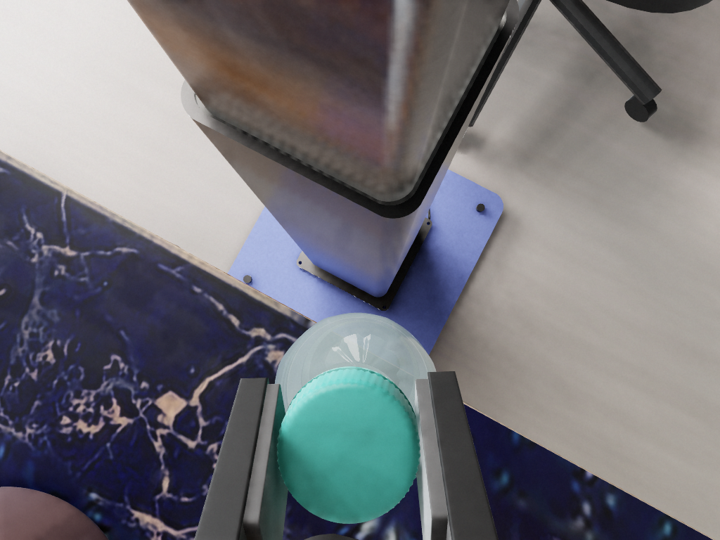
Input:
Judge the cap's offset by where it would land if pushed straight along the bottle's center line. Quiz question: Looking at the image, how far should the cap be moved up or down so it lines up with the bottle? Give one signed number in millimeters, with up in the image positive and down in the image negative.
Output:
+0.6 mm
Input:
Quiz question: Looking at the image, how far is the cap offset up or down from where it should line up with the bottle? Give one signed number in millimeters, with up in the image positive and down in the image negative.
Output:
-0.6 mm
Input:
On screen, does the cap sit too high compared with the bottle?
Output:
No
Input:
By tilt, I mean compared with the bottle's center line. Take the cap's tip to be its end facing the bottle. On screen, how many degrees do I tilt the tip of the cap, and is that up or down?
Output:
5°, down
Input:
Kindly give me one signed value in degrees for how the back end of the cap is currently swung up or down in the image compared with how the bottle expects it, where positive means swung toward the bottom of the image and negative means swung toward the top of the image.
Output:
+5°
